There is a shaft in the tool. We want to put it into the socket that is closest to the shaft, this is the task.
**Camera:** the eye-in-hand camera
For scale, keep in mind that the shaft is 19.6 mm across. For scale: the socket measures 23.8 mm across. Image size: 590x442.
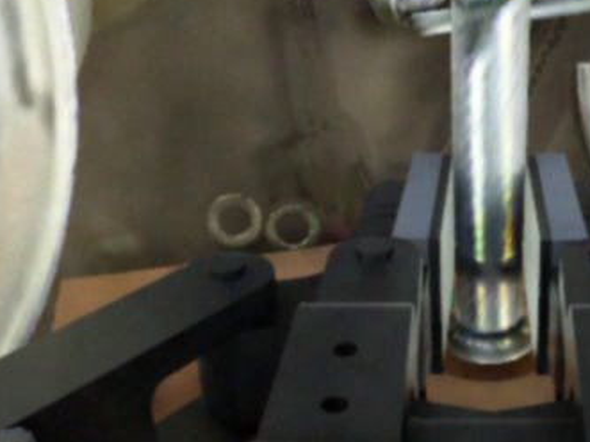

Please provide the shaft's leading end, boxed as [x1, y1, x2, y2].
[437, 299, 539, 367]
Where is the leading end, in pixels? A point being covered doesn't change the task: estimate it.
(488, 331)
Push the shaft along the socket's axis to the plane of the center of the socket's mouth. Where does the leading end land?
(488, 348)
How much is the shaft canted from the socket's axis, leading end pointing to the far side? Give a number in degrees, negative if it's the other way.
13.1
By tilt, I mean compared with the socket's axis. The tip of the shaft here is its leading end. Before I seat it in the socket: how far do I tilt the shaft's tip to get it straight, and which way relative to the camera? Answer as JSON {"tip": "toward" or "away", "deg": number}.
{"tip": "toward", "deg": 13.1}
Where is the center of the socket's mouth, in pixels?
(489, 349)
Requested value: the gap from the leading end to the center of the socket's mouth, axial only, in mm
3.7
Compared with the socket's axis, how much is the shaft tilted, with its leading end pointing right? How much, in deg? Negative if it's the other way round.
-1.2
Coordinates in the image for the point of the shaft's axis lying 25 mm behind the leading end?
(488, 222)
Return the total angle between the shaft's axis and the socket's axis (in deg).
13.1
